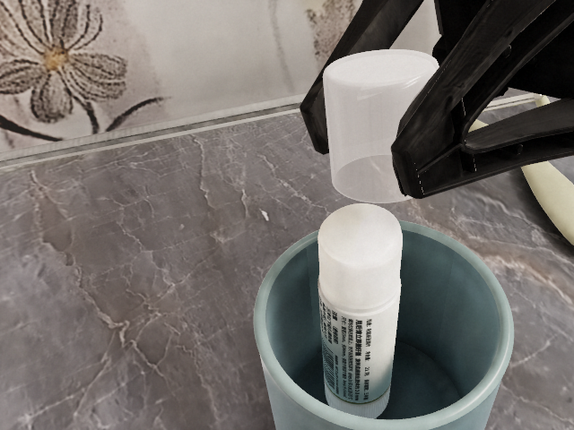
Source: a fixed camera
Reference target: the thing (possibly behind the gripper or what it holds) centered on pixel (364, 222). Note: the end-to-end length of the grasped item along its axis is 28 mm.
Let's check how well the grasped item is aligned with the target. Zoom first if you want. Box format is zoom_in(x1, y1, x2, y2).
zoom_in(230, 50, 520, 340)
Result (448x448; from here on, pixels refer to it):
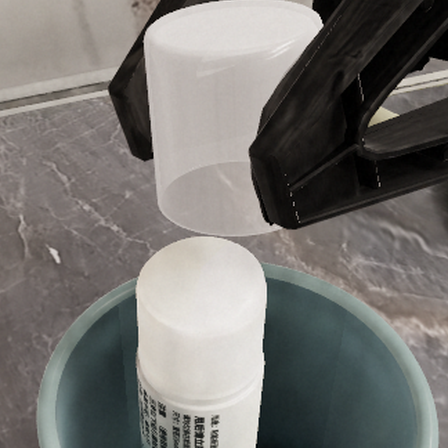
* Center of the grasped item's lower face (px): (237, 195)
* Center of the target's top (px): (208, 265)
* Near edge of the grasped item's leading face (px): (236, 236)
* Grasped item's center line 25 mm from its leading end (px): (232, 42)
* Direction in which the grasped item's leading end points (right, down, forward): [0.13, 0.84, 0.52]
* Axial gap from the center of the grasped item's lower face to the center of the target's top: 18 mm
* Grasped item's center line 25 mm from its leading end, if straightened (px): (243, 57)
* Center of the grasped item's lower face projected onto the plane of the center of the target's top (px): (234, 272)
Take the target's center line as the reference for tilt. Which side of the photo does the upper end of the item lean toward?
The left.
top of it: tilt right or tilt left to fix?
right
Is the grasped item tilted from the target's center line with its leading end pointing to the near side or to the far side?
Near side
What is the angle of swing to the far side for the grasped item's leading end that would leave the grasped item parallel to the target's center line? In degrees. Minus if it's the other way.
12
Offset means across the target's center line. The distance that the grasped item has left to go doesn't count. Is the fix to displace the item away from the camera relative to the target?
Yes
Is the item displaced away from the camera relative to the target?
No
